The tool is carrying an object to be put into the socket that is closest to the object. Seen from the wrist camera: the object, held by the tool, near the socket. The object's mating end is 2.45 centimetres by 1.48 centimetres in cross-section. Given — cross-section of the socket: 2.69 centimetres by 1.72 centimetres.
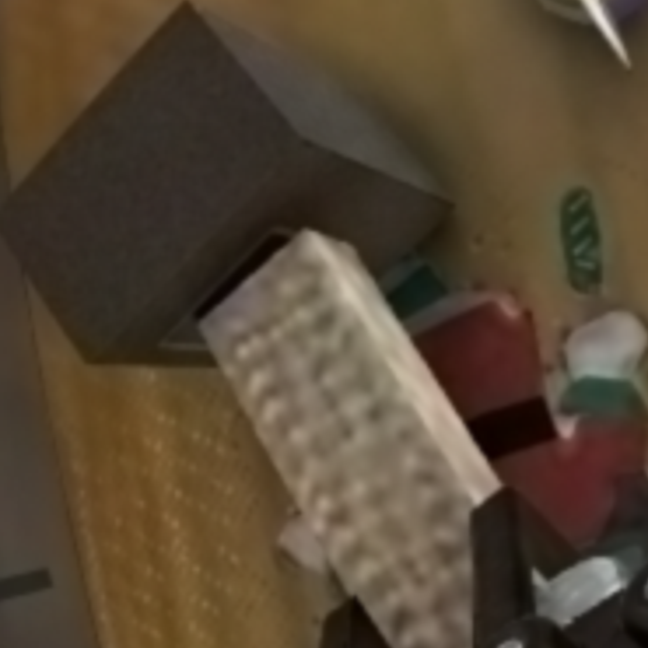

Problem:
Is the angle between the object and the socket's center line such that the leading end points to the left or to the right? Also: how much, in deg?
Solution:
Right, 7 degrees

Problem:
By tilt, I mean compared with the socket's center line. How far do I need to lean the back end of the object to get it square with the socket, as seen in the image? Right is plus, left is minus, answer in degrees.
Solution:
7°

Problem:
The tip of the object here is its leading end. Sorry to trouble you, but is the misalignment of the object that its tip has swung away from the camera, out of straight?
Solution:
Yes

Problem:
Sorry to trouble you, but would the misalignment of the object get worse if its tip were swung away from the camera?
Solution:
Yes

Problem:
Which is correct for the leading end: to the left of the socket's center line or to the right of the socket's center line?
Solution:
Right

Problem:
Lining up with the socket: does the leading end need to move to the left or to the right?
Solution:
Left

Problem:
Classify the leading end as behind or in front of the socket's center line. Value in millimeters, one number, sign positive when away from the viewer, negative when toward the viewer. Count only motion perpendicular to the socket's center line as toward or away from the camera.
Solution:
-12.2

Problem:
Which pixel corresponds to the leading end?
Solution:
x=273, y=283

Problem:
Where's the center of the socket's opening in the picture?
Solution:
x=241, y=291

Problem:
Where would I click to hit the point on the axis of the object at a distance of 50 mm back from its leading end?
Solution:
x=434, y=550

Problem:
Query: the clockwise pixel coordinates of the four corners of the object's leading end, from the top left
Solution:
x=194, y=324, x=305, y=225, x=352, y=243, x=245, y=334

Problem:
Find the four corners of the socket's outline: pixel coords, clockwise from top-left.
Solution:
x=271, y=232, x=316, y=243, x=214, y=345, x=163, y=342

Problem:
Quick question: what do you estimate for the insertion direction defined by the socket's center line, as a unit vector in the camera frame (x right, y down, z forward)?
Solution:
[-0.62, -0.76, 0.18]

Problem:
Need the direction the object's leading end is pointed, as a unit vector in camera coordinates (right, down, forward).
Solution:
[-0.52, -0.81, 0.27]

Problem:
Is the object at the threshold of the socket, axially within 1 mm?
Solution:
No

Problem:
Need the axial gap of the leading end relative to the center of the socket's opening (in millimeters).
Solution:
7.1 mm

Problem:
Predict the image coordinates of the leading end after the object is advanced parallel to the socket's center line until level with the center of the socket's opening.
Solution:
x=248, y=250
